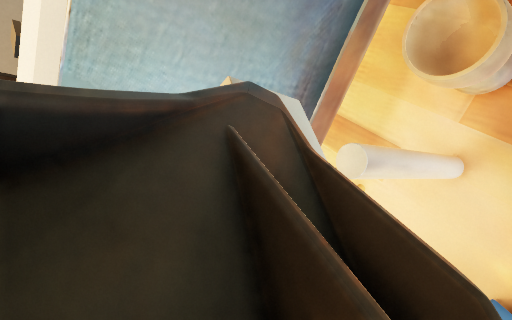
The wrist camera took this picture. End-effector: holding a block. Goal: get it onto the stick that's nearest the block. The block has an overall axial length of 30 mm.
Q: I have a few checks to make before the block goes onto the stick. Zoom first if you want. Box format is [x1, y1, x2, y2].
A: [190, 40, 400, 250]
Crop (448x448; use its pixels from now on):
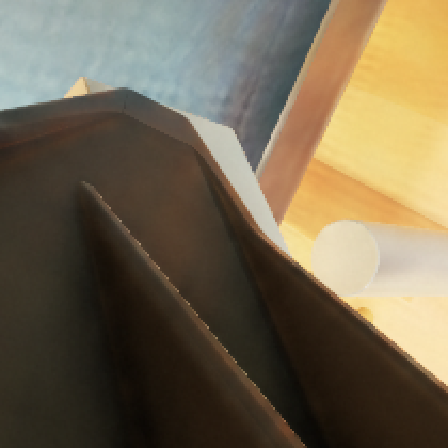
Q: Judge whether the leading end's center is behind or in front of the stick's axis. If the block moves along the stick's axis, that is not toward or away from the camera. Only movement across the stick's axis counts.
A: behind
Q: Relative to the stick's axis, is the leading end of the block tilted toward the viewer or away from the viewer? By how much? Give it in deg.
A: 1 degree away
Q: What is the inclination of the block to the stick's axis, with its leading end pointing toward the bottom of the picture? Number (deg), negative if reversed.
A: 3
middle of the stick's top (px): (342, 257)
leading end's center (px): (202, 248)
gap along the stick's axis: 0.0358 m
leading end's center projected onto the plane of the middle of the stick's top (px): (329, 256)
